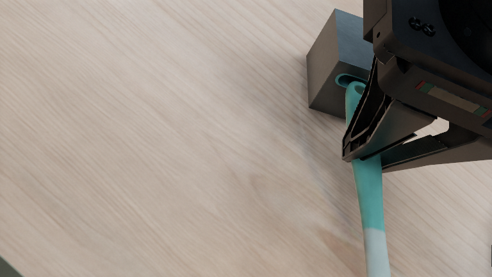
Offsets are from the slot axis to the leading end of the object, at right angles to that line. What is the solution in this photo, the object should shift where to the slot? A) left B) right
A
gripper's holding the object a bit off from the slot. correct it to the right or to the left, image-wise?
to the left
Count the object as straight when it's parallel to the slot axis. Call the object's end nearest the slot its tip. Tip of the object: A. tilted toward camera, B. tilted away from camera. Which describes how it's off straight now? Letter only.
B
